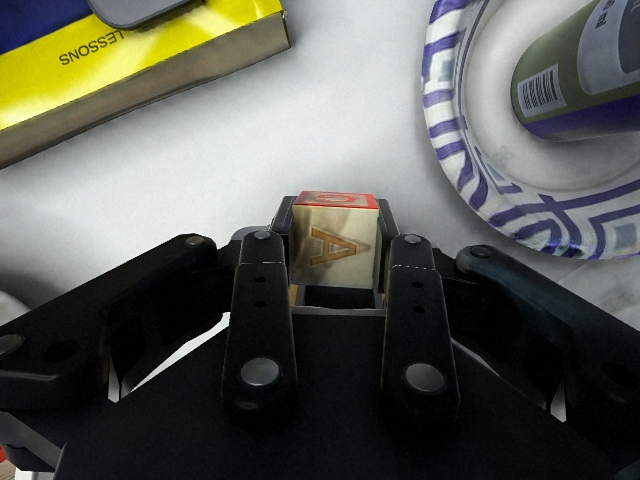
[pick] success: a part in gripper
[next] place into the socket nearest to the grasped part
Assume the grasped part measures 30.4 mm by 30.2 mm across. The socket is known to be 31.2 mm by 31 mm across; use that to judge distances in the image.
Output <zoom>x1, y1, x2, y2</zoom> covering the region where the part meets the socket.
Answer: <zoom>200, 140, 420, 360</zoom>
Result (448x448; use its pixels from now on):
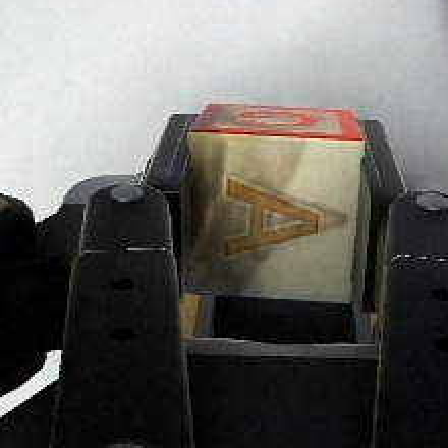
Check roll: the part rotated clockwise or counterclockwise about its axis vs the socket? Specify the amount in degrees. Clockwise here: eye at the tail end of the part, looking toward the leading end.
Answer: 1.4° clockwise
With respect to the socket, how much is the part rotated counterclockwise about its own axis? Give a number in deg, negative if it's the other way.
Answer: -1.4
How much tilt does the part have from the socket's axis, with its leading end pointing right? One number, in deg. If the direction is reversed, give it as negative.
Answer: 1.2
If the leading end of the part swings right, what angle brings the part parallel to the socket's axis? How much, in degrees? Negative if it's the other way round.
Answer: -1.2
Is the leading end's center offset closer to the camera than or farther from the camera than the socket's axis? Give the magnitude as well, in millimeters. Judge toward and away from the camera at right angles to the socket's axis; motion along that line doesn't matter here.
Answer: 2 mm farther
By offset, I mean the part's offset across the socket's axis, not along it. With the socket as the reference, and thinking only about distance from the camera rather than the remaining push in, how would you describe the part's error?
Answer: Further from the camera than the target
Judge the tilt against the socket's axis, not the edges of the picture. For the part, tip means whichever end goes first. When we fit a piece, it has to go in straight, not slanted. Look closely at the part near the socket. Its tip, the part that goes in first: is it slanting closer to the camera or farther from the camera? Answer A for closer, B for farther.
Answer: A
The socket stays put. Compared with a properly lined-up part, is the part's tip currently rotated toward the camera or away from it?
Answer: The tip is rotated 15.3° toward the camera.
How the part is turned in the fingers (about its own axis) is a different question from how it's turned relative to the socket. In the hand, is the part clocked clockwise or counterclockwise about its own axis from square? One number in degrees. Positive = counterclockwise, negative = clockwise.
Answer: -2.2
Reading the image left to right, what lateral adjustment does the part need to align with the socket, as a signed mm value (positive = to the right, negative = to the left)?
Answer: +4 mm
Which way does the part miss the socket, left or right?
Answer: left
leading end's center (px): [269, 269]
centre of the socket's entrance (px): [283, 342]
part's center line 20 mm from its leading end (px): [275, 172]
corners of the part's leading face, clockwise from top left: [202, 240], [342, 248], [351, 306], [183, 295]
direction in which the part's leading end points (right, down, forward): [-0.04, 0.96, 0.29]
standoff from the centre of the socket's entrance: 17 mm
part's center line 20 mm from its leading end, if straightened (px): [276, 183]
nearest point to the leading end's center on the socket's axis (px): [289, 278]
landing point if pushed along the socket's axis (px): [265, 333]
